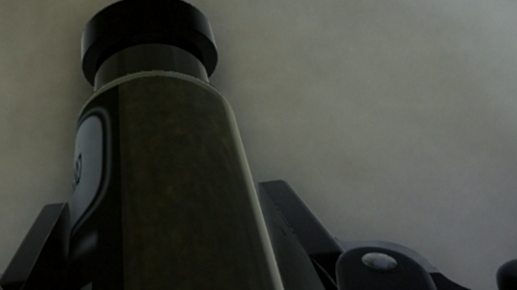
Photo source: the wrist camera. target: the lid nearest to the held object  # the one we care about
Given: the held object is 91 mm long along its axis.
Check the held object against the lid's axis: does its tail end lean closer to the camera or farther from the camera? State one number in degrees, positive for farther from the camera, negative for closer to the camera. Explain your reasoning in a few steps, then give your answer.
Leading end at (150, 84)
30 mm back along its center line: (160, 180)
If it were straight, that would be at (163, 189)
The difference has a component of 7.4 px closer to the camera
At about 1.59 px/mm, that's 7.4 / 1.59 = 4.7 mm
Its tail end leans asin(4.7 / 30) = 9° that way, so its leading end points farther from the camera
=> -9
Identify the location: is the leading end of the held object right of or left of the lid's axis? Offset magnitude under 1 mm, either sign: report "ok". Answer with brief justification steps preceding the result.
Leading end at (150, 84), lid at (149, 66)
Gap along the axis ≈ 8.3 mm
Pushed straight in, it lands at (148, 61)
Its miss has a component of 0.9 px left
Scale that way ≈ 3.09 px/mm
Offset = 0.9 / 3.09 = 0.3 mm
=> ok
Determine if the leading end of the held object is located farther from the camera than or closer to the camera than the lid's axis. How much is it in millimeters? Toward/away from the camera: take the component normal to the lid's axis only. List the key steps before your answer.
Leading end at (150, 84), lid at (149, 66)
Gap along the axis ≈ 8.3 mm
Pushed straight in, it lands at (148, 61)
Its miss has a component of 5.5 px closer to the camera
Scale that way ≈ 1.78 px/mm
Offset = 5.5 / 1.78 = 3.1 mm
=> Closer, 3.1 mm
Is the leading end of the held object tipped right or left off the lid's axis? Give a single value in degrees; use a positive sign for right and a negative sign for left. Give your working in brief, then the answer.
Leading end at (150, 84)
30 mm back along its center line: (160, 180)
If it were straight, that would be at (163, 189)
The difference has a component of 1.4 px left
At about 3.96 px/mm, that's 1.4 / 3.96 = 0.4 mm
Its tail end leans asin(0.4 / 30) = 1° that way, so its leading end points right
=> 1
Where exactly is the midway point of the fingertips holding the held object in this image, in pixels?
(166, 233)
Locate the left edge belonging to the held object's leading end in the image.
(95, 88)
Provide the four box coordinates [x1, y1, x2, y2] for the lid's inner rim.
[96, 33, 203, 95]
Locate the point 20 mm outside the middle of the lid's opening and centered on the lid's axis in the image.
(156, 125)
